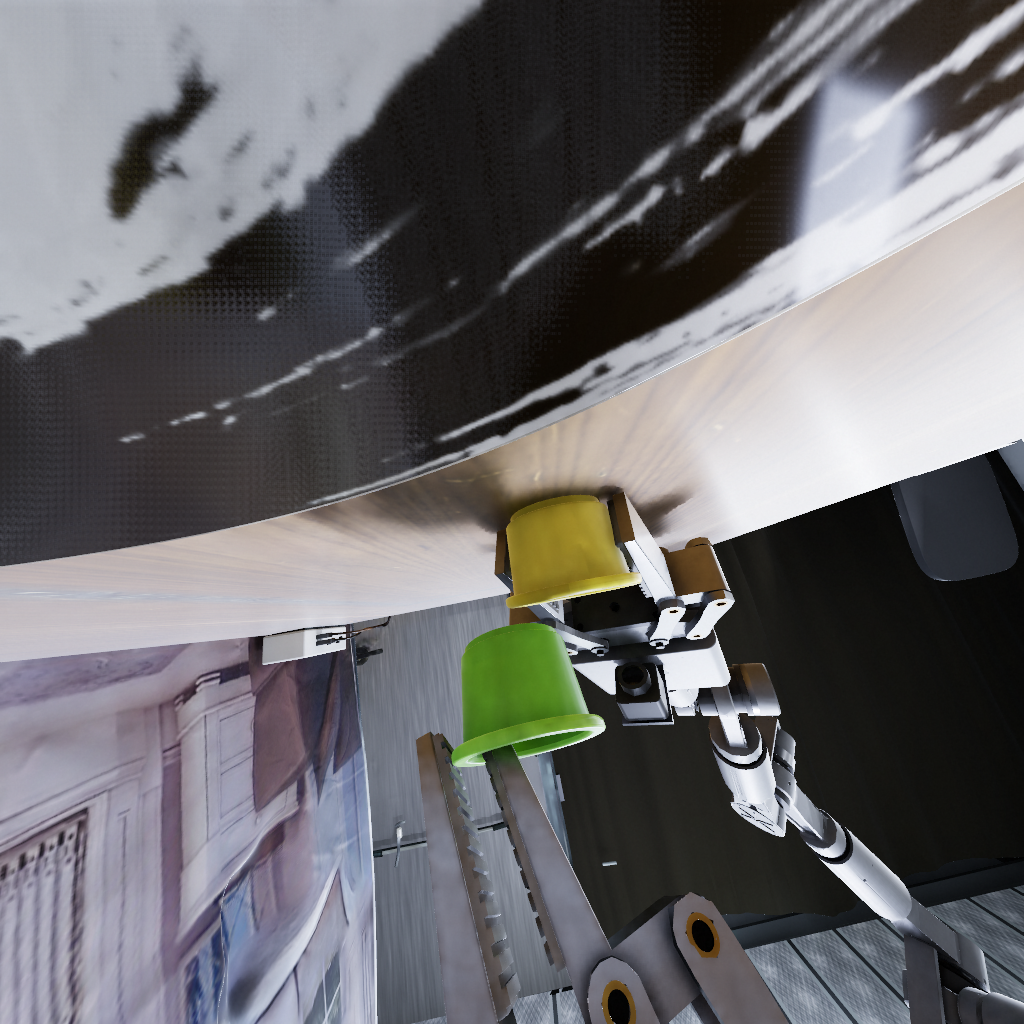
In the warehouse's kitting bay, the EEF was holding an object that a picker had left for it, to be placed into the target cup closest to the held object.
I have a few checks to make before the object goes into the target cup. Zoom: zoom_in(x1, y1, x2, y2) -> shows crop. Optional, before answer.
zoom_in(280, 500, 710, 930)
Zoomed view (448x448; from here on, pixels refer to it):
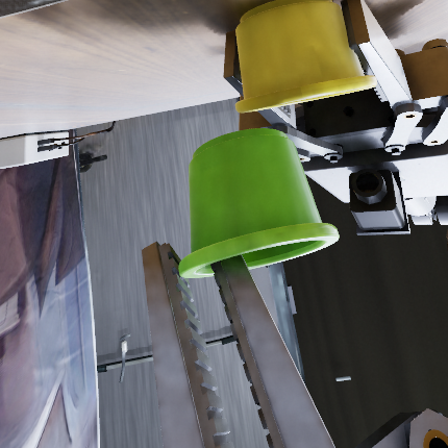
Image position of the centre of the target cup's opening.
(305, 100)
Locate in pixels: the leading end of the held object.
(241, 149)
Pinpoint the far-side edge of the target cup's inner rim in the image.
(301, 101)
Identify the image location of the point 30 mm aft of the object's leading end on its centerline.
(258, 242)
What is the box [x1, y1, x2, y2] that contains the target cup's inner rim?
[249, 88, 364, 111]
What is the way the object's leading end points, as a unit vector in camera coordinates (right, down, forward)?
[-0.18, -0.74, 0.65]
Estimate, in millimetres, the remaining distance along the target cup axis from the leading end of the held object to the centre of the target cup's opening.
13.1 mm
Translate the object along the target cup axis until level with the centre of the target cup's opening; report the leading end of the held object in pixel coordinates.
(234, 113)
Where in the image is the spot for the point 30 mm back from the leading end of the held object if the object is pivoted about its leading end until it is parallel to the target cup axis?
(256, 239)
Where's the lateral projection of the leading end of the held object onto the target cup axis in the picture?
(313, 134)
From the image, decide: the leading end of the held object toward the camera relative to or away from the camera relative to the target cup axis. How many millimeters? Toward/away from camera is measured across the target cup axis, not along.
Hard to tell from this view: probably between 7.0 mm toward and 10.0 mm away. A closer look or another angle would help.
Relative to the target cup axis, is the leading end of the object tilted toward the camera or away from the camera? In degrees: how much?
Away, 24°
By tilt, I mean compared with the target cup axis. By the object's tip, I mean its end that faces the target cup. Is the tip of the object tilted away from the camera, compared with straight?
Yes
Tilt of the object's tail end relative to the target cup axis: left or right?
Right
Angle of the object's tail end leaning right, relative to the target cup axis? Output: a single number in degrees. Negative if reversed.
3
